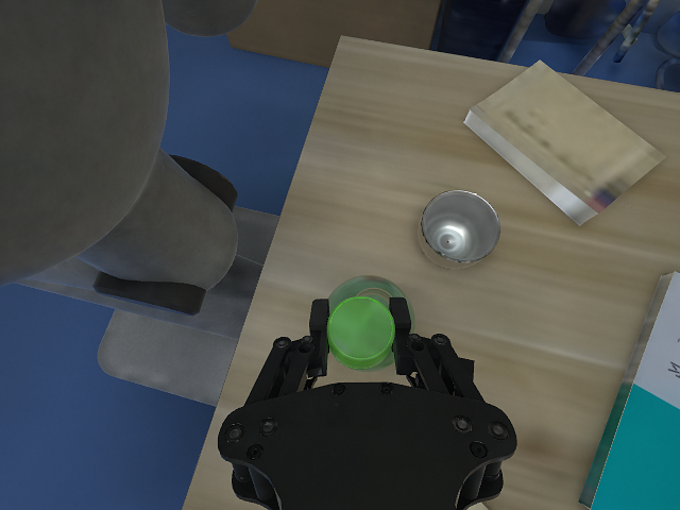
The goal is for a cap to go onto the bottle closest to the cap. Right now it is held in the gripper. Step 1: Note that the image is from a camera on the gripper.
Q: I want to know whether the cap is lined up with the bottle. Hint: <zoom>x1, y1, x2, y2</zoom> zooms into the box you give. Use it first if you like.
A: <zoom>290, 250, 490, 450</zoom>
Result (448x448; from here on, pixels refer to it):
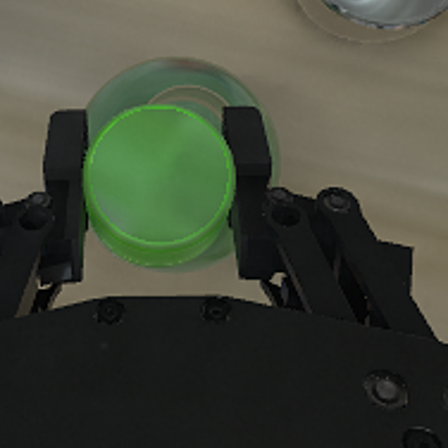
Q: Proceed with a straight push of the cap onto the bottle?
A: Not yet. Swing the cap's rear end 9° toward the bottom of the picture, pivoting on its bottom. Move the cap 8 mm to the right and 15 mm toward the top of the picture. Then guide it straight on.
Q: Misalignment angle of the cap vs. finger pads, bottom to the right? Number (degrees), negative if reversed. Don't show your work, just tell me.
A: 0
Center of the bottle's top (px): (188, 135)
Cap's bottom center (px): (157, 194)
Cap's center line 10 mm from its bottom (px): (156, 182)
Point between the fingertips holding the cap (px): (155, 150)
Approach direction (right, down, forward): [0.04, 0.30, 0.95]
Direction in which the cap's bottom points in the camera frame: [0.05, 0.45, 0.89]
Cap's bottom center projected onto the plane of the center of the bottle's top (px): (155, 200)
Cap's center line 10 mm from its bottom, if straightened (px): (157, 190)
